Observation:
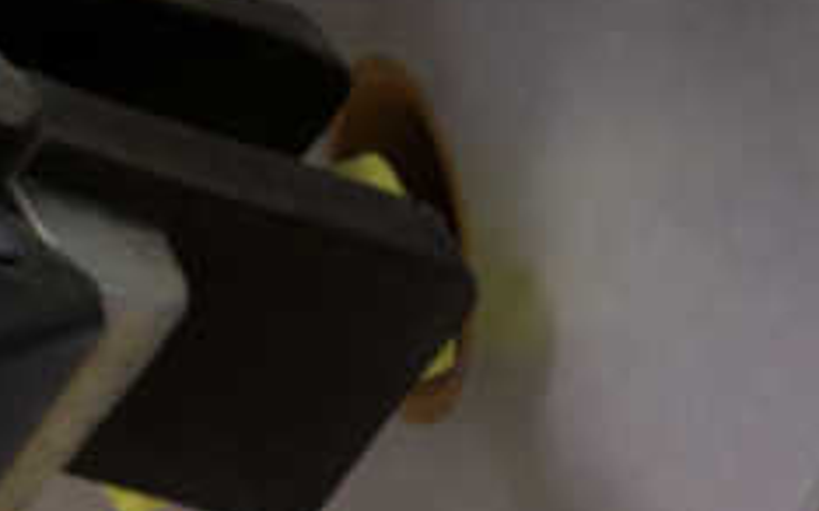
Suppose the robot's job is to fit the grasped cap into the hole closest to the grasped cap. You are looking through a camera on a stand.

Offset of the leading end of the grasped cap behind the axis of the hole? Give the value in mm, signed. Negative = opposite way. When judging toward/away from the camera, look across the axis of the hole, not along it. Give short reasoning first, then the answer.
Leading end at [409, 260], hole at [398, 240]
Gap along the axis ≈ 4.3 mm
Pushed straight in, it lands at [470, 251]
Its miss has a component of 69.9 px toward the viewer
Scale that way ≈ 5.68 px/mm
Offset = 69.9 / 5.68 = 12.3 mm
=> -12.3
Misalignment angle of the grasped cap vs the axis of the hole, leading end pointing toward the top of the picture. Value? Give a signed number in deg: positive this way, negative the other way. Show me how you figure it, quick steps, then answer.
Leading end at [409, 260]
10 mm back along its center line: [263, 315]
If it were straight, that would be at [262, 284]
The difference has a component of 31.4 px toward the bottom of the picture
At about 15.74 px/mm, that's 31.4 / 15.74 = 2.0 mm
Its tail end leans asin(2.0 / 10) = 12° that way, so its leading end points toward the top of the picture
=> 12
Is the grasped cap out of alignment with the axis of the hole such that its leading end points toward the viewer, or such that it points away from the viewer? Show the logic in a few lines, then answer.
If it were straight, the grasped cap would be seen about 69° from end-on
It's seen about 77° from end-on
Its tail end leans 77 - 69 = 8° away from the viewer, so its leading end points toward the viewer
=> Toward
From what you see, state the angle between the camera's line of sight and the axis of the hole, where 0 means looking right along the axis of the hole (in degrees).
69 degrees
